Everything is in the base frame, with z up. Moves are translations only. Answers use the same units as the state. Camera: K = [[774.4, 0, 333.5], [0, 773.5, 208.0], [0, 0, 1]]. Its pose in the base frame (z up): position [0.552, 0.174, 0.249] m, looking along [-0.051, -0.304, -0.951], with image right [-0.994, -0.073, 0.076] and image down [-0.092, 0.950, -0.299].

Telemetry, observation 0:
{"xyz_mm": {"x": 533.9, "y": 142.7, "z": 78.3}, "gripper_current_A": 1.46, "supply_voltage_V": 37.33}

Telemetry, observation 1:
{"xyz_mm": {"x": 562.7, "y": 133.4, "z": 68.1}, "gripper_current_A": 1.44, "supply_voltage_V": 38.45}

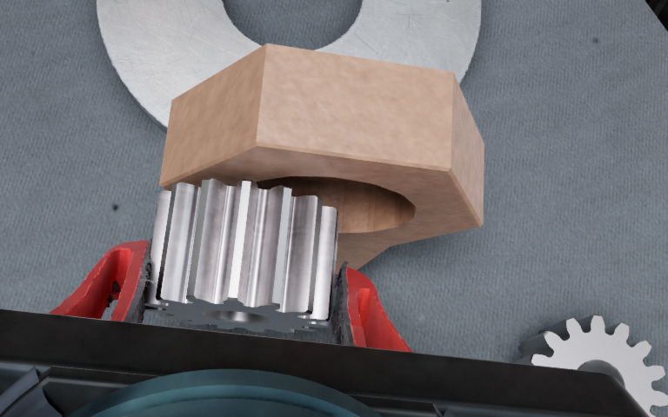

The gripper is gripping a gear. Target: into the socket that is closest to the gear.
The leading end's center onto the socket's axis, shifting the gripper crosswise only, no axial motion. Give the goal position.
{"x": 544.8, "y": 133.4, "z": 65.0}

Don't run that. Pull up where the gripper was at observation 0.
{"x": 533.9, "y": 142.7, "z": 78.3}

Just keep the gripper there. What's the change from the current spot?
{"x": 0.0, "y": 0.0, "z": 0.0}
